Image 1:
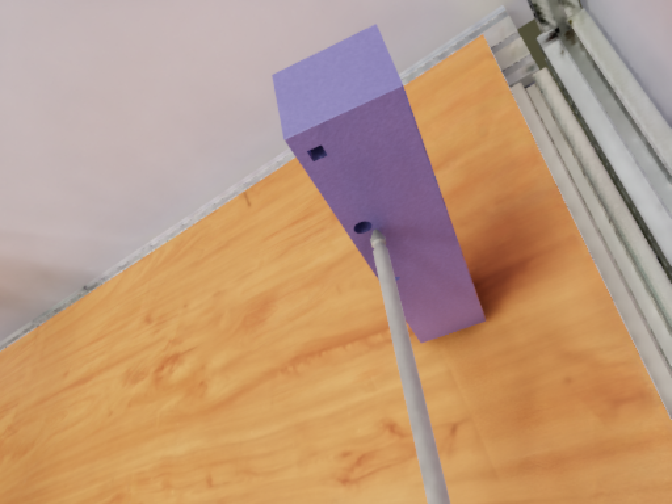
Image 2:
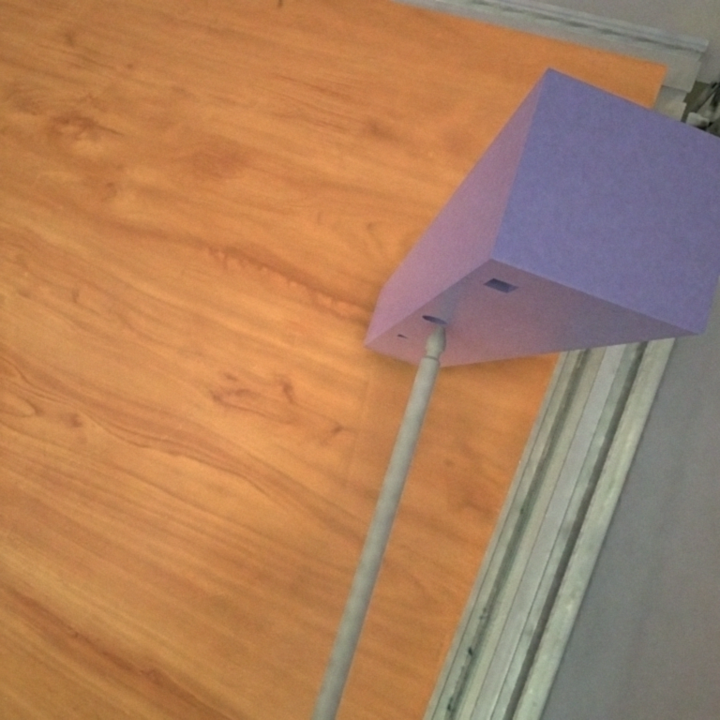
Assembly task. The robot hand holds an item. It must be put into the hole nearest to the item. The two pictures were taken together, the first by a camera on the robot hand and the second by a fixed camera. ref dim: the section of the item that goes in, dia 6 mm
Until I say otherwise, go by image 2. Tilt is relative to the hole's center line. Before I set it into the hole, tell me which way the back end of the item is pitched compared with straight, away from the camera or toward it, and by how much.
Toward the camera by 8°
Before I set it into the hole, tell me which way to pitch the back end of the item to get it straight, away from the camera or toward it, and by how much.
Away from the camera by 8°
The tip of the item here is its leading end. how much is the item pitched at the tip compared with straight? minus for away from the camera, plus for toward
-8°
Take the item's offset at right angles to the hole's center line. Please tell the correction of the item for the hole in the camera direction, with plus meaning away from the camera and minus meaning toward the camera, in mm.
-6 mm
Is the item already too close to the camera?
No
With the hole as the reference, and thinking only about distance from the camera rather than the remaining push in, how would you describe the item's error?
Further from the camera than the target
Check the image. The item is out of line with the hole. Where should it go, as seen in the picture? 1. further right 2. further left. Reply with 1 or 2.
2
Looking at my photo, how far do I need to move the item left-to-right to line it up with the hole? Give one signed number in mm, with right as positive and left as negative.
-3 mm
